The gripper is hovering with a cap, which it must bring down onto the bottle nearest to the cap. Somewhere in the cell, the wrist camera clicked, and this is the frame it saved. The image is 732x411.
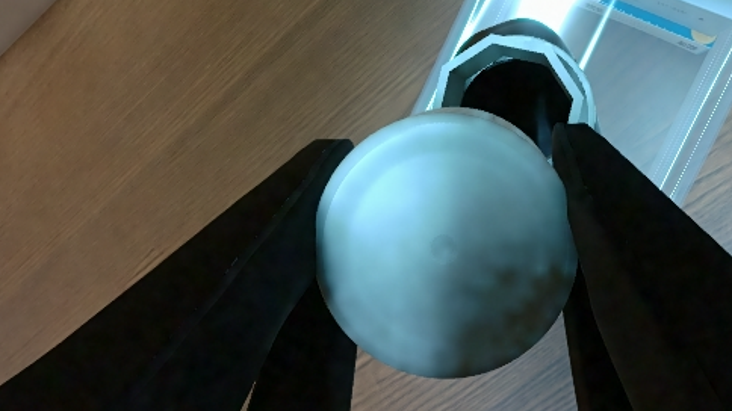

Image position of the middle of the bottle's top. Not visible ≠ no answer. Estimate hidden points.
(503, 110)

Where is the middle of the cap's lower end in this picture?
(454, 211)

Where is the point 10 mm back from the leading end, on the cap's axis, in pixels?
(448, 233)

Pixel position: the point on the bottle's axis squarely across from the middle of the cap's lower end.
(497, 108)

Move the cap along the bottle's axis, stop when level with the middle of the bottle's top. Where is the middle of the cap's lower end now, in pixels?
(464, 204)

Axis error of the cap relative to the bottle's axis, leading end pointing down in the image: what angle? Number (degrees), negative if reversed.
-4

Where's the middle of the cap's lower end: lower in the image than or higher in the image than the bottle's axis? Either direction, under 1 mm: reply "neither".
lower

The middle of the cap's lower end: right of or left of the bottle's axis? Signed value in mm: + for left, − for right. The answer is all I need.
+6.2

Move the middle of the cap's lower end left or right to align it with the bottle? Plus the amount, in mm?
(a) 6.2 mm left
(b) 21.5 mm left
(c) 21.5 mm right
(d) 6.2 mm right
d

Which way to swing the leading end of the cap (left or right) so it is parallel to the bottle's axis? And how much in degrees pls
10 degrees right

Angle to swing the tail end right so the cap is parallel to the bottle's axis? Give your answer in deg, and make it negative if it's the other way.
-10
